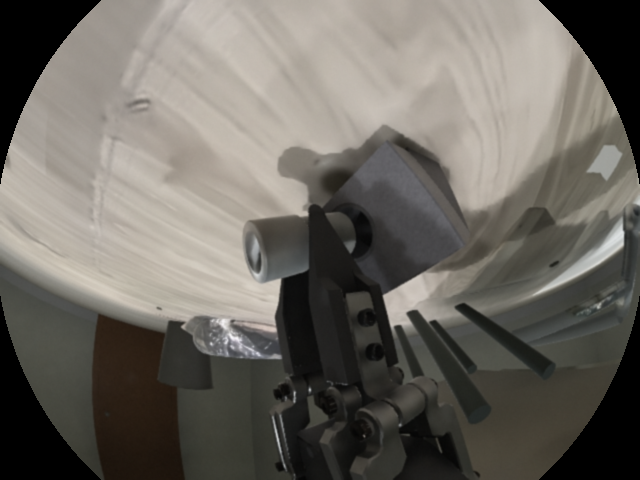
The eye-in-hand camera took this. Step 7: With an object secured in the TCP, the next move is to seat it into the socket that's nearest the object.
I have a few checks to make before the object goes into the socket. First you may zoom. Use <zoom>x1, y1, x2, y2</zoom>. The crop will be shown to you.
<zoom>220, 120, 410, 310</zoom>
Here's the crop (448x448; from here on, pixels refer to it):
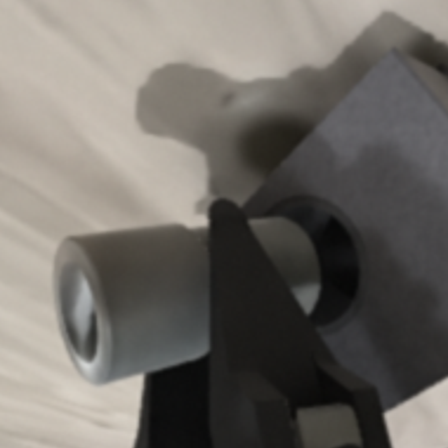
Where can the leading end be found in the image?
[283, 270]
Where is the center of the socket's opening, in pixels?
[304, 267]
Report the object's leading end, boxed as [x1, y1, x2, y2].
[249, 217, 321, 322]
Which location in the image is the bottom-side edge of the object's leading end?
[294, 322]
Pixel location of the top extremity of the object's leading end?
[271, 218]
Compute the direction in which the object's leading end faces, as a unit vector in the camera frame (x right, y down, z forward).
[0.79, -0.16, 0.59]
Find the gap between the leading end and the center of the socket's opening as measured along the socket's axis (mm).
2.6
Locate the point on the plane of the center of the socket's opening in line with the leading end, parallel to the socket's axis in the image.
[290, 268]
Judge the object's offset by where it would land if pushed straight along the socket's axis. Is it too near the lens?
No
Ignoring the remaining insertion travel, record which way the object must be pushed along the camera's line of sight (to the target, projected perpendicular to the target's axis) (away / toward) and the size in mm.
Toward, 3.4 mm
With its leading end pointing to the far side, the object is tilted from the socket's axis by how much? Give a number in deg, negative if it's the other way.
-11
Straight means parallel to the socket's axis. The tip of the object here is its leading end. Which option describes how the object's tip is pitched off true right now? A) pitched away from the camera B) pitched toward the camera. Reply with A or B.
B
